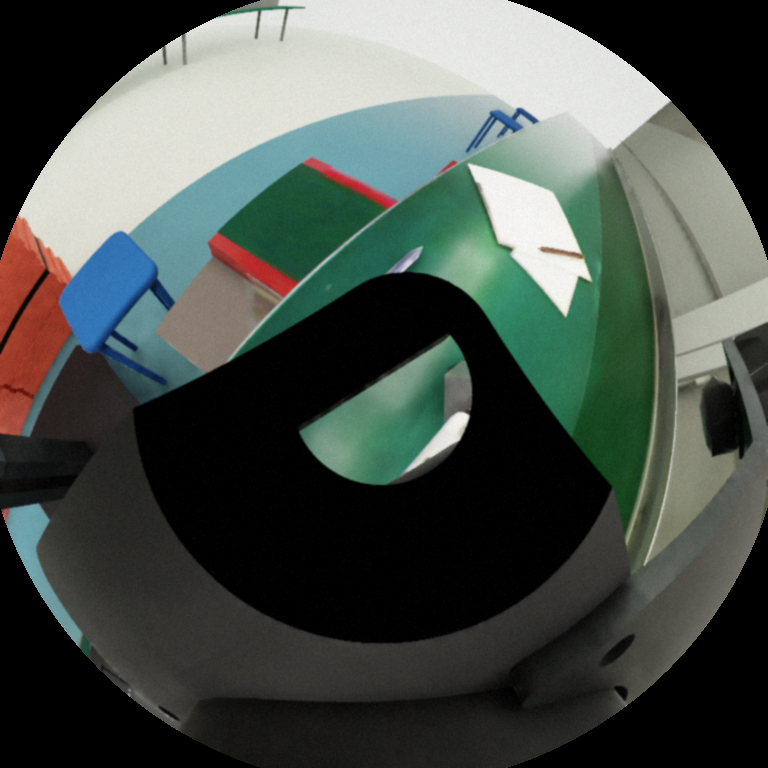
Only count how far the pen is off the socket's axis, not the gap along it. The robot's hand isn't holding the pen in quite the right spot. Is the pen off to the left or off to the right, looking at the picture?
It's off to the left.

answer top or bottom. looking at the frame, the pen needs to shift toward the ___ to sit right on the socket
top
